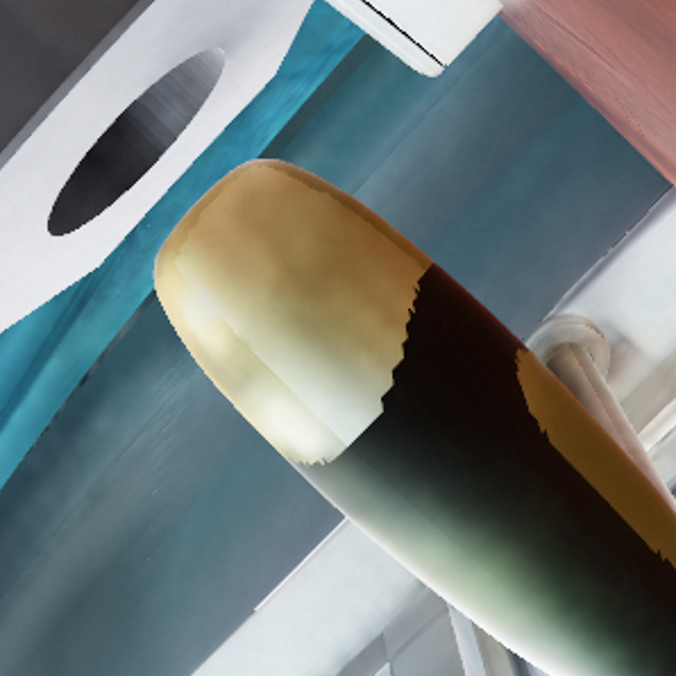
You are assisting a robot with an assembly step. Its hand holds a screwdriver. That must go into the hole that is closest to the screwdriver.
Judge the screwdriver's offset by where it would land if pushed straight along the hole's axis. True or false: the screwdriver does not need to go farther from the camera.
True
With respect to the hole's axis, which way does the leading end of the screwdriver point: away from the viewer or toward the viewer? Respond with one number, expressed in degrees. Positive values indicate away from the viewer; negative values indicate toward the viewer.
-1
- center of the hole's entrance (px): x=137, y=143
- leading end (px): x=195, y=204
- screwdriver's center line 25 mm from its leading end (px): x=414, y=409
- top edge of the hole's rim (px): x=224, y=53
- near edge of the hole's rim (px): x=113, y=121
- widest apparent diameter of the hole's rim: 252 px
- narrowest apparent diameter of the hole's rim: 59 px
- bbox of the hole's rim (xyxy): [46, 48, 225, 236]
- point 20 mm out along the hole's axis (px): x=317, y=312
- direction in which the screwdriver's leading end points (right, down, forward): [-0.73, -0.68, -0.10]
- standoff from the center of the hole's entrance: 6 mm
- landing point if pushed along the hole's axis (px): x=141, y=154
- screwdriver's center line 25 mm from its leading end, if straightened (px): x=414, y=410
